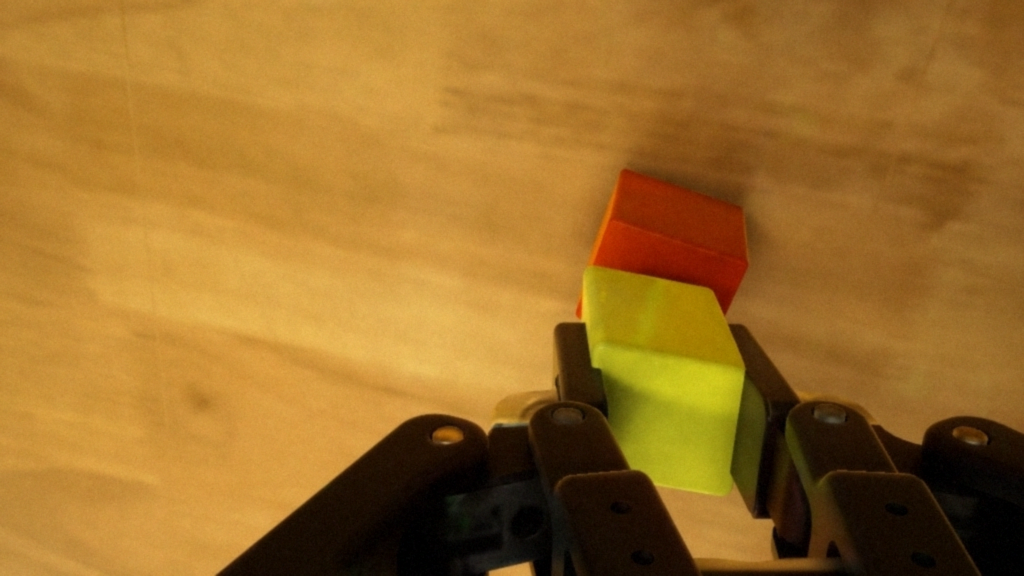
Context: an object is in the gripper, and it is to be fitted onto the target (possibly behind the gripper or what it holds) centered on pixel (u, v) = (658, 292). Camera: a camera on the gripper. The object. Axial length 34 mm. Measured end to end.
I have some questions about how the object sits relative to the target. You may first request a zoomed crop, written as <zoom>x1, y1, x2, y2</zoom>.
<zoom>430, 100, 820, 490</zoom>
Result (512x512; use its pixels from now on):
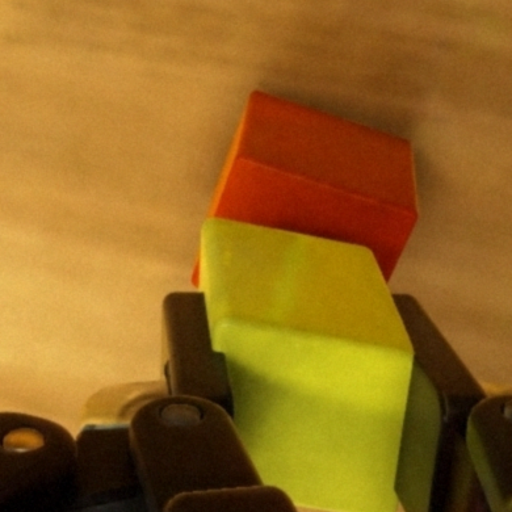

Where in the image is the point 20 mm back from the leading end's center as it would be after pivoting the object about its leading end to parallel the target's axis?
(273, 375)

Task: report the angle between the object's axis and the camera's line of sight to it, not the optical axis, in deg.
30

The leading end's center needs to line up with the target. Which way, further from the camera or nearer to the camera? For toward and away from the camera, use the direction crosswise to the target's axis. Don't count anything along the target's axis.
nearer

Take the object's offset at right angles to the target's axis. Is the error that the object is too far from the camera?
Yes

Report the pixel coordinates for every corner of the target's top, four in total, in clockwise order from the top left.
(236, 152), (422, 214), (358, 345), (186, 286)

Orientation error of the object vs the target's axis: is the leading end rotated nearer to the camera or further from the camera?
further

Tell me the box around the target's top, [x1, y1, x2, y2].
[186, 152, 422, 345]

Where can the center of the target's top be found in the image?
(299, 252)

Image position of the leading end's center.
(281, 307)

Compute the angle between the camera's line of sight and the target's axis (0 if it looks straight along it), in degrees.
28

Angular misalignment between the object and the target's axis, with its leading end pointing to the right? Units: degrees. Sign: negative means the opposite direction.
-10

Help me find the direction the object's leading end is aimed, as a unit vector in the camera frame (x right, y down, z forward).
[0.02, -0.44, 0.90]

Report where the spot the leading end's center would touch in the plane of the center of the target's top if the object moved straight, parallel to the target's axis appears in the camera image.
(286, 266)

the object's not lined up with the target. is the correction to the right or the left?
to the right

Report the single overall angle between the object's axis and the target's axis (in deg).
11
